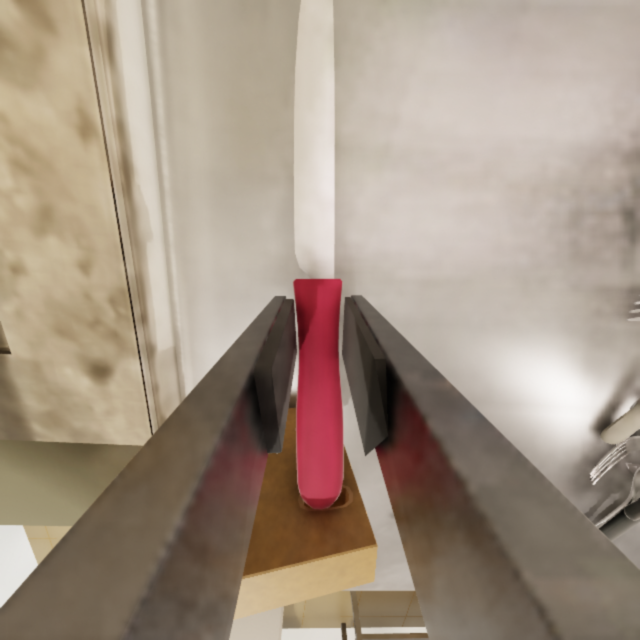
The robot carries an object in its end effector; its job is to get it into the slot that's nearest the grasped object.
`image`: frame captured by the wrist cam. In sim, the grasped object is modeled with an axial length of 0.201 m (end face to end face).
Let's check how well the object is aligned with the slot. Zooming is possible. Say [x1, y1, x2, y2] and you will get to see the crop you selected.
[250, 380, 470, 600]
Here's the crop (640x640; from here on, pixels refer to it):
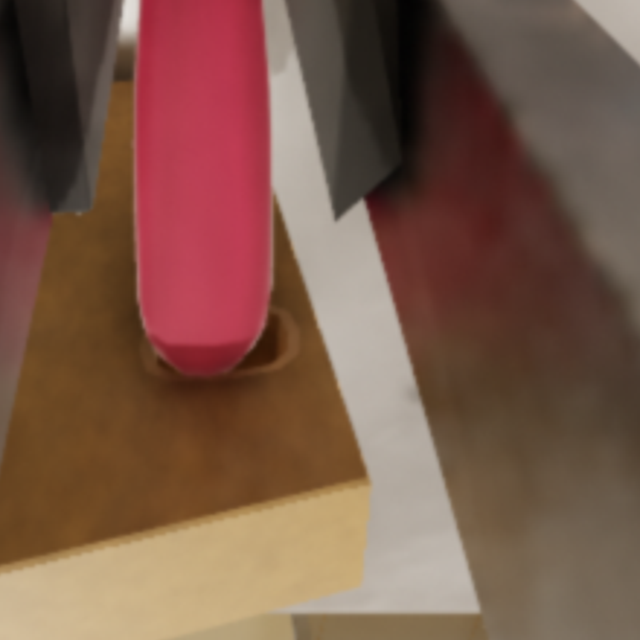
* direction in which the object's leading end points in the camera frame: [0.01, 0.98, 0.18]
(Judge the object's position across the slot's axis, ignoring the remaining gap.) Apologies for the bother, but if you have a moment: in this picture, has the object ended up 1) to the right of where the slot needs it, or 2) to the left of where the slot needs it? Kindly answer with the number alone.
2
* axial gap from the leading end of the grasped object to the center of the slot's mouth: 1.0 mm
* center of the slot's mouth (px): (220, 339)
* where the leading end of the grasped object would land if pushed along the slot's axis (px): (206, 366)
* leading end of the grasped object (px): (206, 361)
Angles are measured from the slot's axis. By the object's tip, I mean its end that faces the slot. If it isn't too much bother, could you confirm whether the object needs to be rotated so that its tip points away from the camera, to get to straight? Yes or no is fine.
Yes
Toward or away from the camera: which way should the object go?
Away from the camera
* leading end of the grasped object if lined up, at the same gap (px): (220, 335)
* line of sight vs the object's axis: 36.6°
